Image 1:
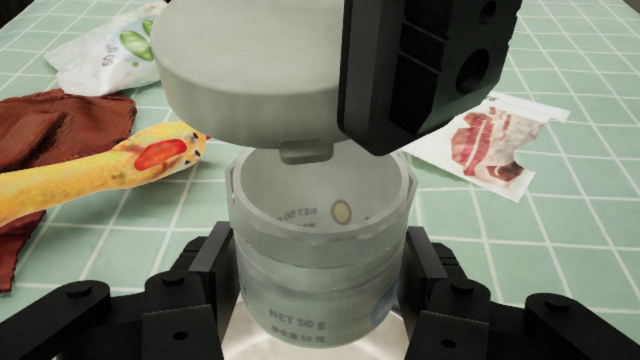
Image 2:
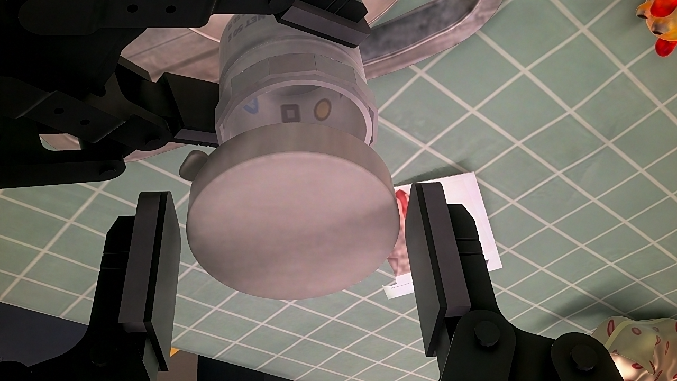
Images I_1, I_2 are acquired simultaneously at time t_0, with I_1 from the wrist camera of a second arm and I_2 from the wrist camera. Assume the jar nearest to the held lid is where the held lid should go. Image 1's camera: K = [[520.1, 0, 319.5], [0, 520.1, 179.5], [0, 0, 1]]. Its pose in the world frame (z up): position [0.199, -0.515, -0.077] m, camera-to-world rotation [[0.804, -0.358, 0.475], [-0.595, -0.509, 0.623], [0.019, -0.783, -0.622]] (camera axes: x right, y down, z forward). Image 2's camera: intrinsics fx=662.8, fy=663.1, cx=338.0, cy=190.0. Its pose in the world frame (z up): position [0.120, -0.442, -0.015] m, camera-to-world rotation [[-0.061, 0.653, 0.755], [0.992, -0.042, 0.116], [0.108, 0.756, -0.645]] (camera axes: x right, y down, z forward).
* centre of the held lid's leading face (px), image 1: (296, 71)
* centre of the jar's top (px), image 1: (321, 171)
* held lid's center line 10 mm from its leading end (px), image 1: (291, 25)
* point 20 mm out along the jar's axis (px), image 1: (323, 104)
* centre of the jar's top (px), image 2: (298, 138)
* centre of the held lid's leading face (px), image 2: (286, 200)
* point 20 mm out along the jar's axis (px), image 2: (303, 187)
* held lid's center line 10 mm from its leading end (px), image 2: (287, 228)
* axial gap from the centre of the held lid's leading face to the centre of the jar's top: 34.2 mm
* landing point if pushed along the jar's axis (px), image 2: (279, 110)
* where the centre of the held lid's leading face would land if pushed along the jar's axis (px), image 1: (297, 200)

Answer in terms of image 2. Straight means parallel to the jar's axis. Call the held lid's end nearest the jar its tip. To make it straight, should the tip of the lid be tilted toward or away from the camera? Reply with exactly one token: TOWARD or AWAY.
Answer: TOWARD

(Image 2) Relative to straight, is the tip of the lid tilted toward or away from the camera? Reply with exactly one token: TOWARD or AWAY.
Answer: AWAY

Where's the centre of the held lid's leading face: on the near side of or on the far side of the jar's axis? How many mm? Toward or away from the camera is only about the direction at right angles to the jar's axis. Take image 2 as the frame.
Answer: 11.8 mm to the near side

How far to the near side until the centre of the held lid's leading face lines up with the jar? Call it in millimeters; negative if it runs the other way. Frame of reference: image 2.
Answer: -11.8

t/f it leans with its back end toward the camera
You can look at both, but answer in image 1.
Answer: true

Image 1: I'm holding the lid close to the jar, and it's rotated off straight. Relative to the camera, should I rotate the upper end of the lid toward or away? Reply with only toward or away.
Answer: away
